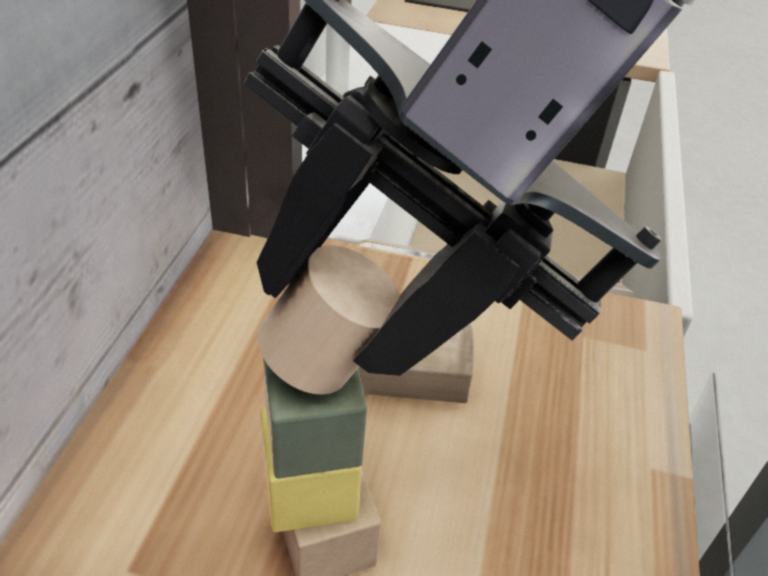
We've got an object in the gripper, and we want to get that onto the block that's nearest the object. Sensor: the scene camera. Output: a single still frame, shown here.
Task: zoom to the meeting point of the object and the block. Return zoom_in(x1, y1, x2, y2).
zoom_in(160, 250, 400, 490)
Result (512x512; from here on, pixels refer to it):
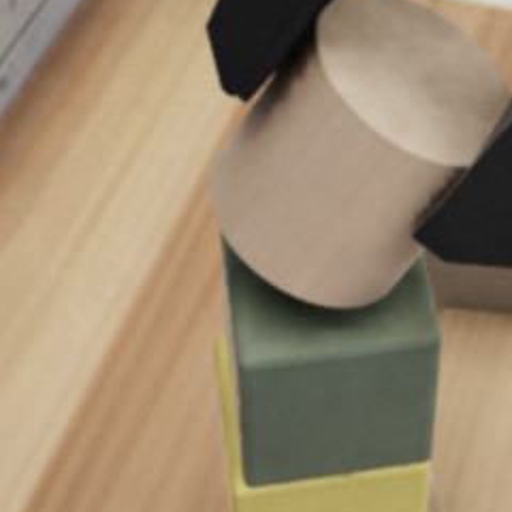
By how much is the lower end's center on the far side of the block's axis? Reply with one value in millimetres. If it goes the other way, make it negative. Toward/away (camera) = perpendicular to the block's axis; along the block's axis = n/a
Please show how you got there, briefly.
Lower end at [307, 218], block at [327, 267]
Gap along the axis ≈ 8.0 mm
Pushed straight on, it lands at [307, 259]
Its miss has a component of 8.3 px away from the camera
Scale that way ≈ 5.64 px/mm
Offset = 8.3 / 5.64 = 1.5 mm
Final answer: +1.5
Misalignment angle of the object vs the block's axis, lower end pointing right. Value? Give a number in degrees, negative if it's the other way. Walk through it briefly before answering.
Lower end at [307, 218]
20 mm back along its center line: [384, 119]
If it were straight, that would be at [306, 105]
The difference has a component of 78.3 px right
At about 8.19 px/mm, that's 78.3 / 8.19 = 9.6 mm
Its top leans asin(9.6 / 20) = 29° that way, so its lower end points left
Final answer: -29
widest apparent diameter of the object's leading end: 219 px
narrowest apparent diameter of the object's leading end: 140 px
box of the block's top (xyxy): [217, 182, 445, 363]
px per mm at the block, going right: 7.6
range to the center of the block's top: 21.4 cm
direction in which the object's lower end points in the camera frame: [-0.53, 0.65, 0.54]
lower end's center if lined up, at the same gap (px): [327, 226]
